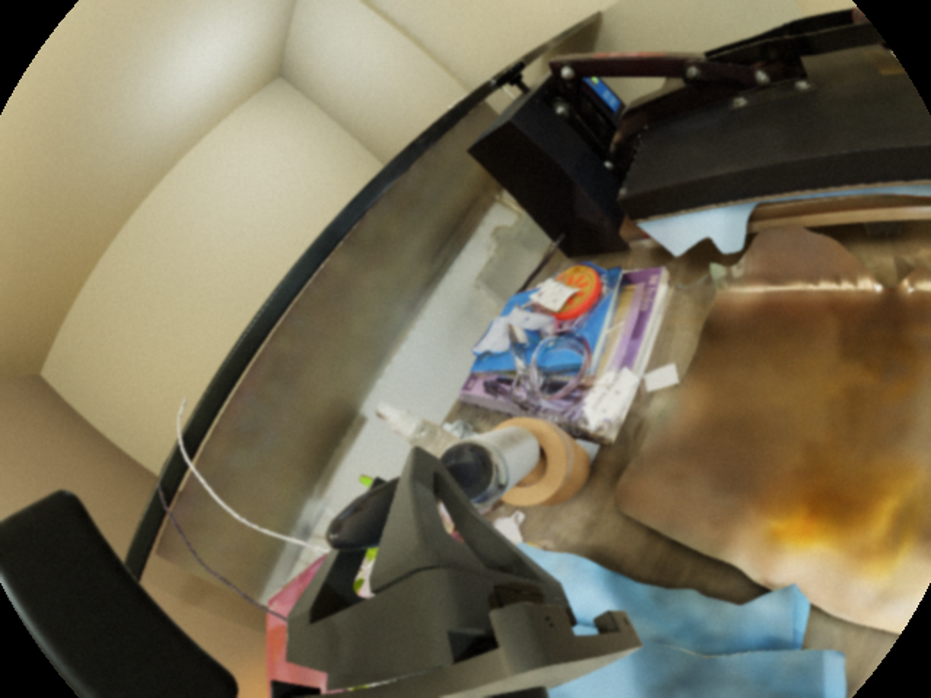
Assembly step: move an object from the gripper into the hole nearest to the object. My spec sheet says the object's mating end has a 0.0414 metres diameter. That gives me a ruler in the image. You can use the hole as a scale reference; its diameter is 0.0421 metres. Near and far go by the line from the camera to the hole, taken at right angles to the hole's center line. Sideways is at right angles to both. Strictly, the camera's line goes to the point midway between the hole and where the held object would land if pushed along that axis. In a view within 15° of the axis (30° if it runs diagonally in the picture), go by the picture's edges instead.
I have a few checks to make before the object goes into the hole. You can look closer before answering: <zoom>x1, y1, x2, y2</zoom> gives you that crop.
<zoom>410, 360, 580, 530</zoom>
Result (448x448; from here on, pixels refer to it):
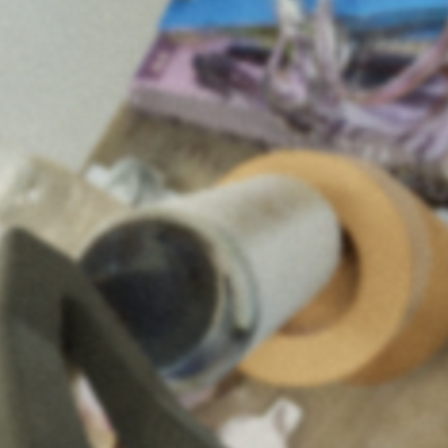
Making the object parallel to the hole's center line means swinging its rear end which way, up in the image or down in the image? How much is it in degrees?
Up, 5°
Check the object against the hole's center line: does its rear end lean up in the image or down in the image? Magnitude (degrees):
Down, 5°
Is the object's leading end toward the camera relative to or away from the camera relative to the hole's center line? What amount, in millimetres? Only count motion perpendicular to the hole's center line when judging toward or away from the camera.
Away, 1.2 mm
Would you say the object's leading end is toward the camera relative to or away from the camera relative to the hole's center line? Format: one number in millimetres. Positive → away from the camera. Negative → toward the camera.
1.2
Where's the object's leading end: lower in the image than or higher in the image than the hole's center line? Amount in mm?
Higher, 10.0 mm
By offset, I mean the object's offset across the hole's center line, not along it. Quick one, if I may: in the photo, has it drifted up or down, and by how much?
Up, 10.0 mm
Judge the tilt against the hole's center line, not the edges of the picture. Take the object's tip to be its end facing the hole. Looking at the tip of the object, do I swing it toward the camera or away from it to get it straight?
Toward
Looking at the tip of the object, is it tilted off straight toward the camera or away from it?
Away
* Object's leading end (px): (274, 241)
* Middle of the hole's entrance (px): (293, 270)
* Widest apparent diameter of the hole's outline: 135 px
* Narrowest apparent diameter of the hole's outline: 131 px
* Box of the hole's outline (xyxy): [229, 202, 360, 336]
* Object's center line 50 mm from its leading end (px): (228, 268)
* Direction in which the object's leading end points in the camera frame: [0.36, 0.14, 0.92]
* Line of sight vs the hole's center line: 17°
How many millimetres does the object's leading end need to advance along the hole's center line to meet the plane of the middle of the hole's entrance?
Can't tell exactly at this size: about 0 to 20 mm. A closer look would settle it.
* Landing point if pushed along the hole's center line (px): (281, 240)
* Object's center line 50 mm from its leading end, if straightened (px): (216, 253)
